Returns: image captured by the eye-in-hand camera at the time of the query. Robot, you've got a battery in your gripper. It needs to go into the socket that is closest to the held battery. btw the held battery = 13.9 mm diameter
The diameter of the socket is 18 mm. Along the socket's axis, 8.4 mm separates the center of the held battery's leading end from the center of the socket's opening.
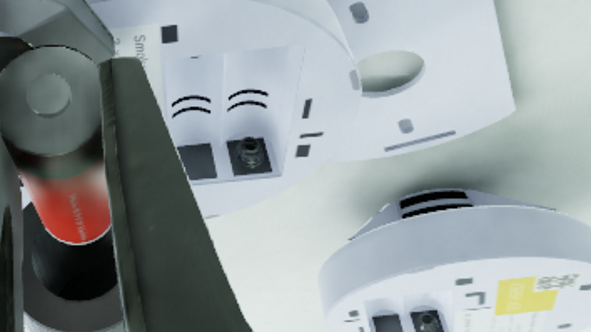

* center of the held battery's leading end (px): x=77, y=205
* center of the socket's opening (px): x=80, y=251
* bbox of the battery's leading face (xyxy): [38, 167, 117, 245]
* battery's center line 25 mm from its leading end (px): x=66, y=161
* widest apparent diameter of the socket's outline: 99 px
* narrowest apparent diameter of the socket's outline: 93 px
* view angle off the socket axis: 24.9 degrees
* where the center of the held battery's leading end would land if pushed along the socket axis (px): x=82, y=226
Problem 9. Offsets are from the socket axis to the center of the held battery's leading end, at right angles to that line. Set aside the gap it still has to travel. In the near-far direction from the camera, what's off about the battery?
It's too far from the camera.
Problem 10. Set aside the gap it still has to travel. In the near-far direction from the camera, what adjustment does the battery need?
Move it nearer the camera.
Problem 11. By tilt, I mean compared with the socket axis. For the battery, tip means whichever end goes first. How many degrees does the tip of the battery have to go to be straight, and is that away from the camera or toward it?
13.7°, toward the camera
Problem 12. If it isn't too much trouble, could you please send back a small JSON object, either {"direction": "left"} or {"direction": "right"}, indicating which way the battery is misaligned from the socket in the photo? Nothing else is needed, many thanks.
{"direction": "right"}
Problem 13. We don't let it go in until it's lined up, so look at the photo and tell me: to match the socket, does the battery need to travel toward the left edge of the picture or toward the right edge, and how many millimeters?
Toward the left edge, 2 mm
